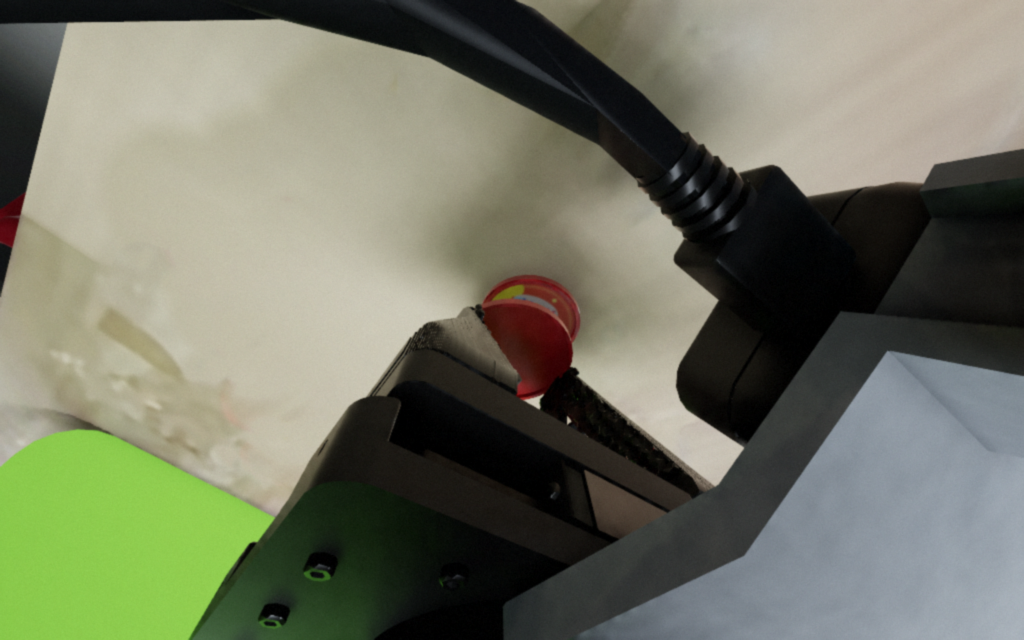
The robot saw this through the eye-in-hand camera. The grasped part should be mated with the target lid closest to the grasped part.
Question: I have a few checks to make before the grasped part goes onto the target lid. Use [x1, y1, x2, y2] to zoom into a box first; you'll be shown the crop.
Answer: [380, 180, 650, 450]
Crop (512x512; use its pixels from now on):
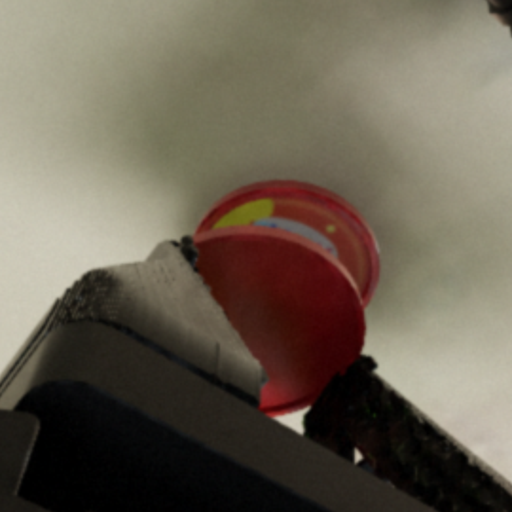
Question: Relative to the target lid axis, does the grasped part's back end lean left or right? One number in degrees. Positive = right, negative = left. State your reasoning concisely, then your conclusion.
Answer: Leading end at (249, 322)
10 mm back along its center line: (247, 351)
If it were straight, that would be at (245, 353)
The difference has a component of 2.6 px right
At about 4.79 px/mm, that's 2.6 / 4.79 = 0.5 mm
Its back end leans asin(0.5 / 10) = 3° that way, so its leading end points left
Final answer: 3
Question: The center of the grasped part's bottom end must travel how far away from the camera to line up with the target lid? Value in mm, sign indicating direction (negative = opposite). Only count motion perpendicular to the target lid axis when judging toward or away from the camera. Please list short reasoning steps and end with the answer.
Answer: Leading end at (249, 322), target lid at (282, 272)
Gap along the axis ≈ 29.2 mm
Pushed straight on, it lands at (259, 246)
Its miss has a component of 22.9 px closer to the camera
Scale that way ≈ 3.15 px/mm
Offset = 22.9 / 3.15 = 7.3 mm
Final answer: 7.3
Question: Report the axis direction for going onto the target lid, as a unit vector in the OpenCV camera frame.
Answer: [0.09, -0.59, 0.80]
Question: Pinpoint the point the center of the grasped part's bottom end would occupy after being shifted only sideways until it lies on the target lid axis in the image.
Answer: (275, 349)
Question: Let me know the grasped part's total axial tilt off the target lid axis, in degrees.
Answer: 5
